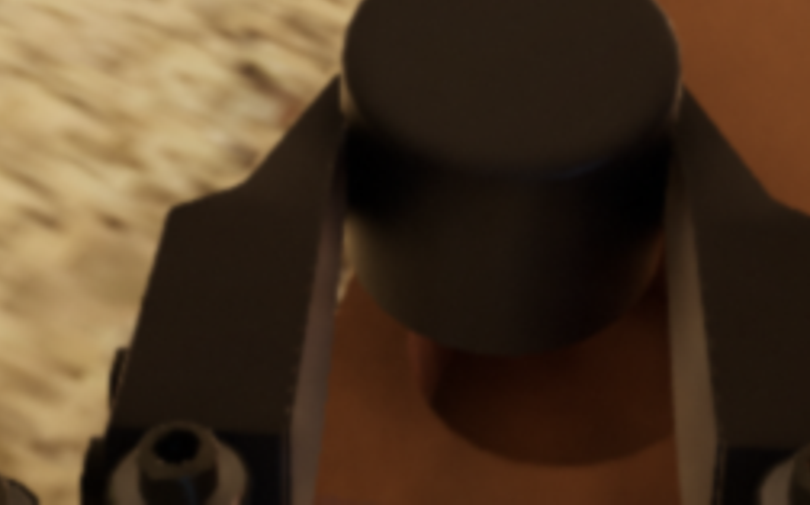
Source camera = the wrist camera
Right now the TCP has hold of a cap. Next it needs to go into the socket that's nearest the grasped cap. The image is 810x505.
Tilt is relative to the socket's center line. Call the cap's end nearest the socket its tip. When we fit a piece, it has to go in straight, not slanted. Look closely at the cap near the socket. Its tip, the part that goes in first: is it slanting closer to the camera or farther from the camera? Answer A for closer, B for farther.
B

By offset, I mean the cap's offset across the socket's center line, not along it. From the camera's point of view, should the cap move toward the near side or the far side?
Toward the near side.

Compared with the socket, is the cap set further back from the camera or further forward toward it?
Further back

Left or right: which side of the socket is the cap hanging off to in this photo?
left

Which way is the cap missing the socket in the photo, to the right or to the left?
It's missing it to the left.

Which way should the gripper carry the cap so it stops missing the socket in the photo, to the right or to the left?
It should carry it to the right.

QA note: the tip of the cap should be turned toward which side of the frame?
Right

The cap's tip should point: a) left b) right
b
